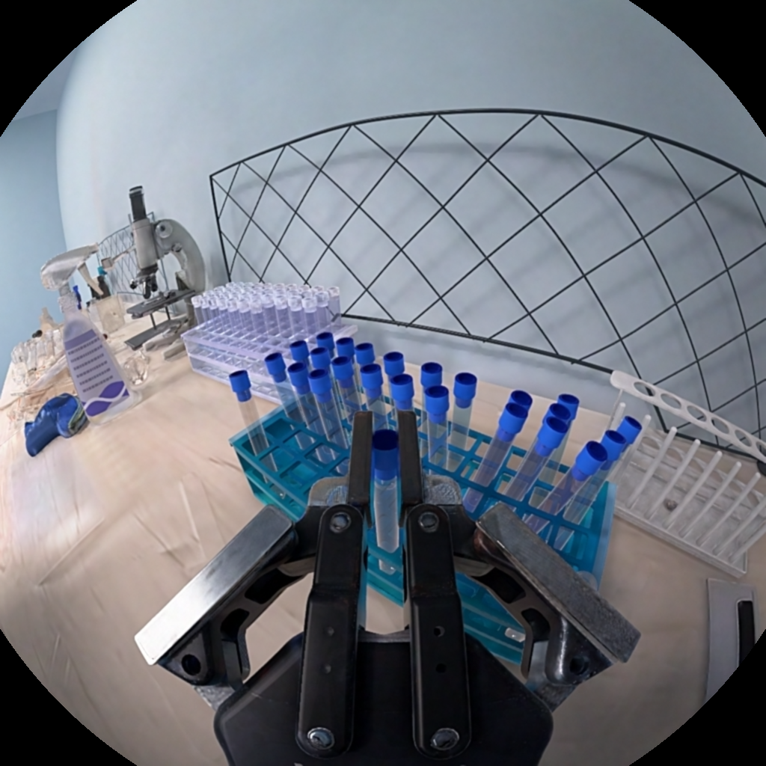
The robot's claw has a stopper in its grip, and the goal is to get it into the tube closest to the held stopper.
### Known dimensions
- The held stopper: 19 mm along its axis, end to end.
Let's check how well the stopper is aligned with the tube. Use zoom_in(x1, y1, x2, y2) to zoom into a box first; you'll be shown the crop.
zoom_in(350, 420, 450, 520)
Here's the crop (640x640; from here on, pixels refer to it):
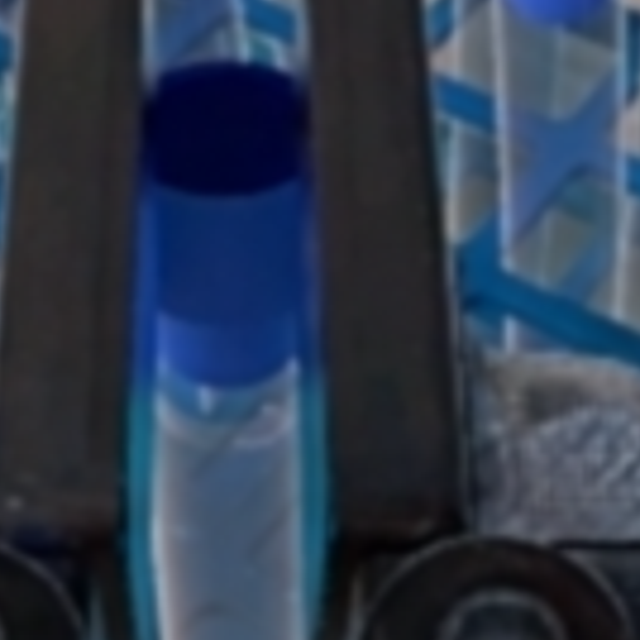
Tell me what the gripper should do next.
Swing the stopper's top 3° toward the camera, pivoting on its leading end. Then guide it straight in.
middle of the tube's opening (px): (227, 367)
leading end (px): (228, 342)
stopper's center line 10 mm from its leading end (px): (226, 232)
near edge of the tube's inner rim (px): (229, 425)
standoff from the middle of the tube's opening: 3 mm
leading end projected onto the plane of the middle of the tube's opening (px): (229, 368)
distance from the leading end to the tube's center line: 0 mm
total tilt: 3°
